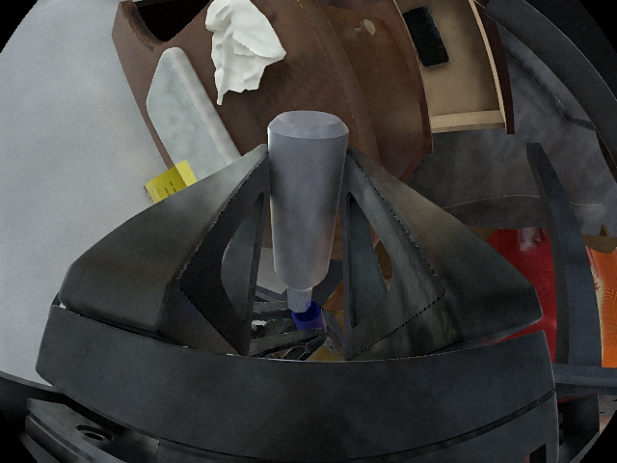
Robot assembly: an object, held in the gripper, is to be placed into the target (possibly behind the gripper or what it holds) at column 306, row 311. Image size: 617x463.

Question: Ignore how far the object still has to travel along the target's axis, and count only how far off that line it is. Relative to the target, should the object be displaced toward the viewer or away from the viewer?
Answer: Toward the viewer

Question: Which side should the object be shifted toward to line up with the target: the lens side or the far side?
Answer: the lens side

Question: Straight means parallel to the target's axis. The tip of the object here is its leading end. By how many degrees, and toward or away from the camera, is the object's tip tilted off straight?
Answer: 10 degrees, away from the camera.

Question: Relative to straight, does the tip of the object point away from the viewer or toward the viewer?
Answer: away

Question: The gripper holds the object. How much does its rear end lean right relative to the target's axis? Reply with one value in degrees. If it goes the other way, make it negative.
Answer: 12
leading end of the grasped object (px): [298, 303]
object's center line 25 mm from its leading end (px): [299, 276]
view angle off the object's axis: 33°
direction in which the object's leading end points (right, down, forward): [-0.05, 0.76, 0.65]
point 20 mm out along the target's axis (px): [298, 289]
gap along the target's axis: 5.8 mm
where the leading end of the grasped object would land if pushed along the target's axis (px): [301, 308]
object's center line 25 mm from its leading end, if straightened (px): [288, 273]
